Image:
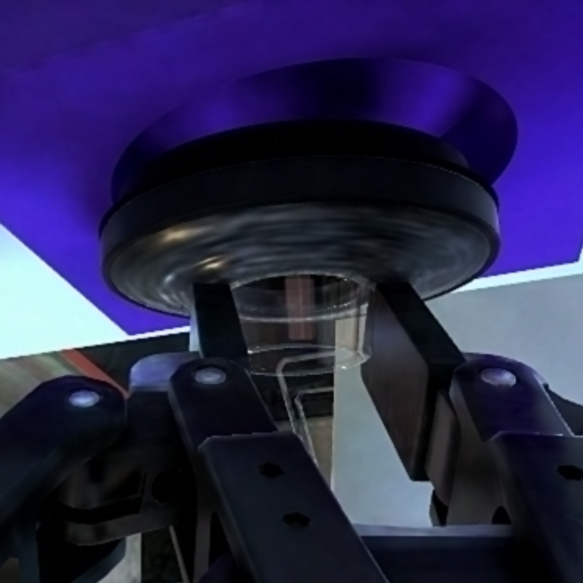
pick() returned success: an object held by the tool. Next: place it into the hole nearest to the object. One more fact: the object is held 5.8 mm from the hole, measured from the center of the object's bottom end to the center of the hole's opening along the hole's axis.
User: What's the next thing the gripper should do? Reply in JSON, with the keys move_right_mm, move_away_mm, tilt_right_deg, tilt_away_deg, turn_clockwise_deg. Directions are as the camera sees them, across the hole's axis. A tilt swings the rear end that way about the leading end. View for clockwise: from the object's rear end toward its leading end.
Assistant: {"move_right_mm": 4.1, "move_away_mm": 3.6, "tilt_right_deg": 4, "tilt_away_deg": -4, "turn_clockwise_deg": 0}
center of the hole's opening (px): [306, 182]
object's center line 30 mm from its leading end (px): [296, 344]
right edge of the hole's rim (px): [515, 149]
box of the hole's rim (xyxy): [112, 58, 517, 263]
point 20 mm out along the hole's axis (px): [317, 269]
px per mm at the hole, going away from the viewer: 2.3
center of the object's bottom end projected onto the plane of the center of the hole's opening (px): [285, 177]
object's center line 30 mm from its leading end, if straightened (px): [305, 340]
